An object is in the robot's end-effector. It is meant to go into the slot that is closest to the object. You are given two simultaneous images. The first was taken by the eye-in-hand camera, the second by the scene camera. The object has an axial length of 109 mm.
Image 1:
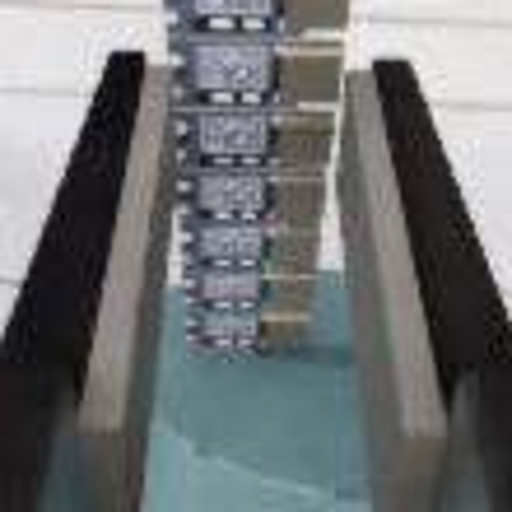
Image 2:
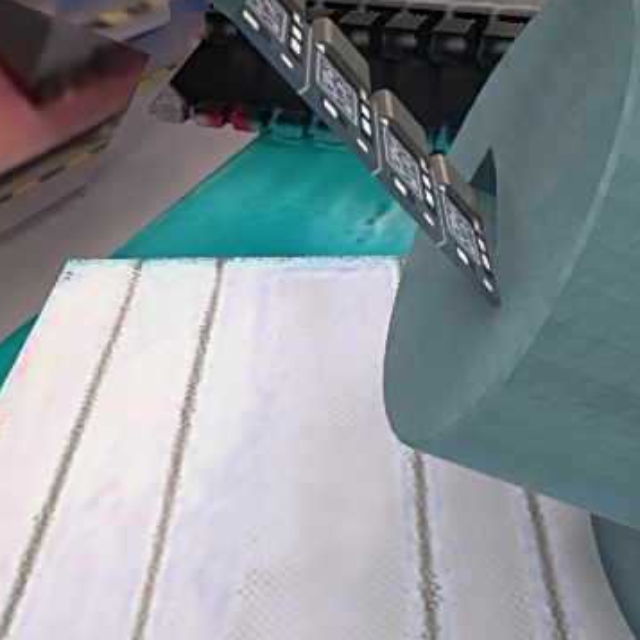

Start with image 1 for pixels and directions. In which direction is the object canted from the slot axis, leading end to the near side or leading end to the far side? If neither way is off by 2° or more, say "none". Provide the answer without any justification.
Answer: Far side

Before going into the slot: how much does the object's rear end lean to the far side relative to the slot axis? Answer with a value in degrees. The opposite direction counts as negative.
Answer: -28

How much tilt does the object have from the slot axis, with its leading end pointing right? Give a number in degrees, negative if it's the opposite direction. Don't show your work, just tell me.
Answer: 2

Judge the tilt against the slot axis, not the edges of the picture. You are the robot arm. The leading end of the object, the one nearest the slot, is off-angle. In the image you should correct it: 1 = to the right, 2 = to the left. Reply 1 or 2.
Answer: 2

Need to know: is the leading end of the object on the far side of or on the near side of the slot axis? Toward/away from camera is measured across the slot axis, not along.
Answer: Near side

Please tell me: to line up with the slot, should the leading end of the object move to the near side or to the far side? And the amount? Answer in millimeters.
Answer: Far side, 1.9 mm
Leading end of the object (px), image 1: (246, 344)
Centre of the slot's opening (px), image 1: (324, 355)
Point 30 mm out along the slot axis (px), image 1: (350, 187)
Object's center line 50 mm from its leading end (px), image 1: (247, 132)
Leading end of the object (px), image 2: (486, 255)
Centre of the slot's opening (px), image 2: (485, 205)
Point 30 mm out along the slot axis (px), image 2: (271, 114)
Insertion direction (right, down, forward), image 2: [0.91, 0.36, 0.18]
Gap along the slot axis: 1.1 mm
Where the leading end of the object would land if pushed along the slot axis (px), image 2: (494, 258)
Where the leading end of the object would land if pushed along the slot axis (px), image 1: (245, 350)
